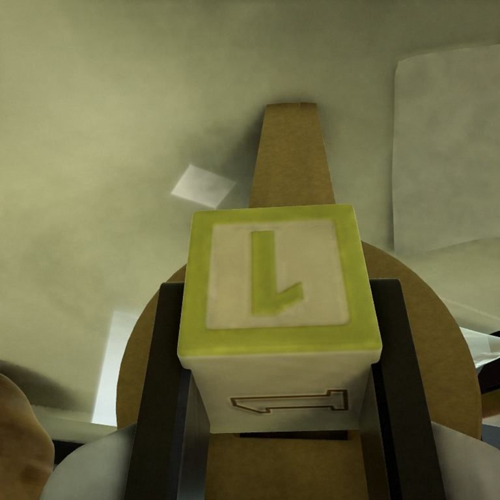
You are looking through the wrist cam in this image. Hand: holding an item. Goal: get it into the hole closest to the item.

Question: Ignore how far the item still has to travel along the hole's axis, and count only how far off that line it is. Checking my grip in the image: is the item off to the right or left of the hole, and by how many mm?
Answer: Left, 2 mm

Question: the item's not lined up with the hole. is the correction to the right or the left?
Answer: to the right

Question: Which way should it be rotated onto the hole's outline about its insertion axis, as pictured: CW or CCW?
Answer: CW

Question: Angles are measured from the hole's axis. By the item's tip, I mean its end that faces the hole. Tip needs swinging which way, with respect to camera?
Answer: Away from the camera.

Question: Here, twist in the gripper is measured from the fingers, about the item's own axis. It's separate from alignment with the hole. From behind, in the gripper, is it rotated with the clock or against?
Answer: against

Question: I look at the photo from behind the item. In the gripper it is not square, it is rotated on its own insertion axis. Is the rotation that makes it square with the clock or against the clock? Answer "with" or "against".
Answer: with

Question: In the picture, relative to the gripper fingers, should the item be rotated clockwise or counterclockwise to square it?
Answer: It should be rotated clockwise.

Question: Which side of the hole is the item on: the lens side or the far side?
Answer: the lens side
